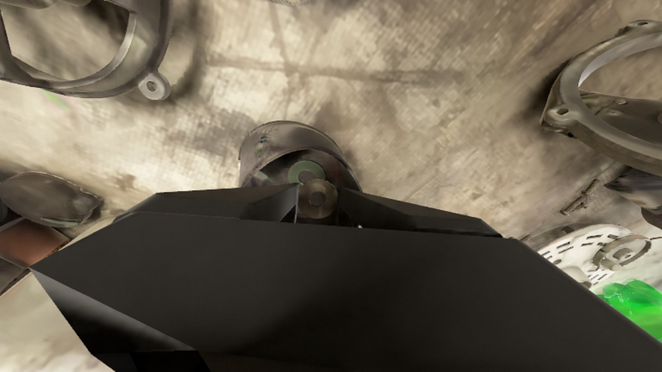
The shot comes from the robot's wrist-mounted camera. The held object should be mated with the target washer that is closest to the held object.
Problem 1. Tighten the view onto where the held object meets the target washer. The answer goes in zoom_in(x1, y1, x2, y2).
zoom_in(290, 140, 390, 240)
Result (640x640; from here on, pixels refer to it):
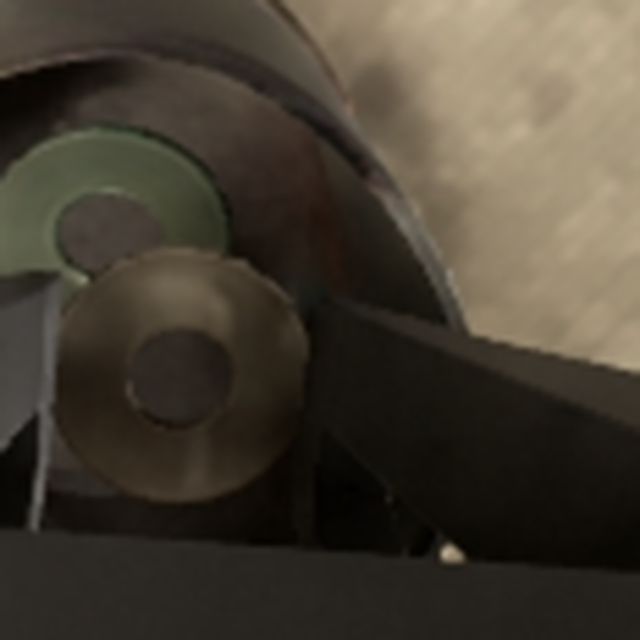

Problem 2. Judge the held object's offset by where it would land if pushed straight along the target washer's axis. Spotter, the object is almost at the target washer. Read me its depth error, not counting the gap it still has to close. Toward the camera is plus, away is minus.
+3 mm

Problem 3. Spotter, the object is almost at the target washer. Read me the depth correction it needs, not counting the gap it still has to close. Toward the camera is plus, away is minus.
-3 mm

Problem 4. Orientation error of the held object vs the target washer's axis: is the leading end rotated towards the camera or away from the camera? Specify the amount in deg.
away, 20 deg

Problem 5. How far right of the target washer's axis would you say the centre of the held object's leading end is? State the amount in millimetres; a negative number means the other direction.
7
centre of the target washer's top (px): (111, 240)
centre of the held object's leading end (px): (180, 372)
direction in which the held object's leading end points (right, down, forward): [-0.08, -0.24, 0.97]
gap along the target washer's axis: 27 mm
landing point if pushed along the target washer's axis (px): (178, 222)
